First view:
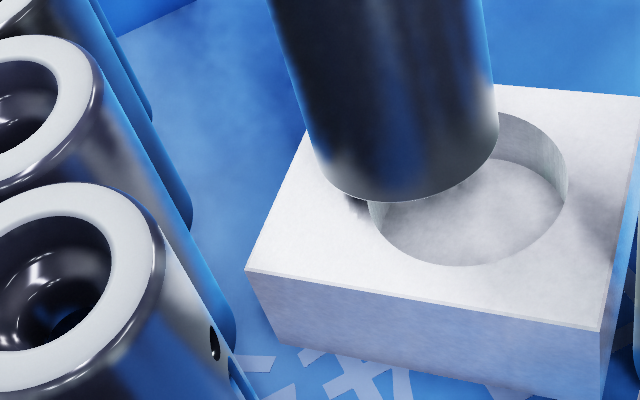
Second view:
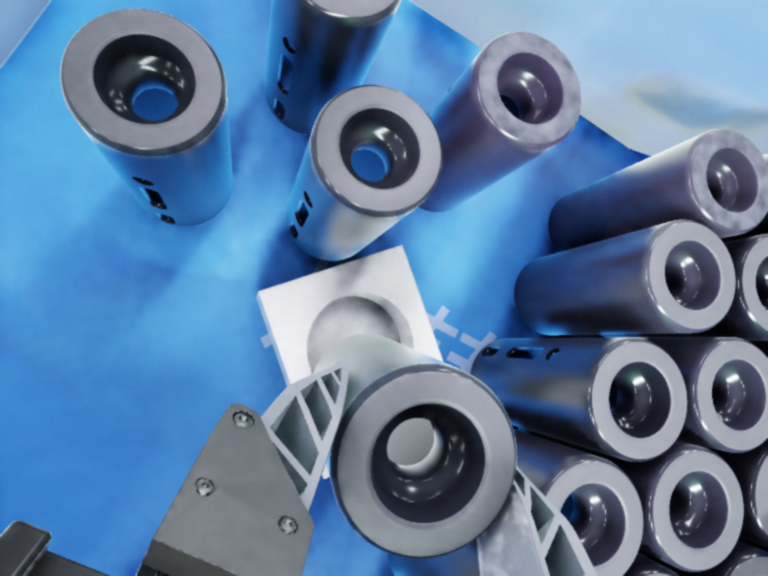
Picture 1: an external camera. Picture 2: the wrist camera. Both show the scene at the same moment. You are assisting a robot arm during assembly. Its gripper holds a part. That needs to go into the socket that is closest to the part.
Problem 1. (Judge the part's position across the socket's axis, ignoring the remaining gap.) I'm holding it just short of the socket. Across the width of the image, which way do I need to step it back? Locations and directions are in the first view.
To the right.
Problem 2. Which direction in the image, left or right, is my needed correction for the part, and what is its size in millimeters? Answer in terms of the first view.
Right, 13.5 mm
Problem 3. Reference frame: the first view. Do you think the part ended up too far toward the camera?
No
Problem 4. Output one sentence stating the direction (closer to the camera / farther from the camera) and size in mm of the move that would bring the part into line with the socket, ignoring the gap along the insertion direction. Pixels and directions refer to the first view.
Move it 13.4 mm closer to the camera.
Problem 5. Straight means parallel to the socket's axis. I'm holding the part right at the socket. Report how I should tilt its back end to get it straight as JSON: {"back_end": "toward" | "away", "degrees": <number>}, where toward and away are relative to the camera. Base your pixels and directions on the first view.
{"back_end": "toward", "degrees": 7.0}
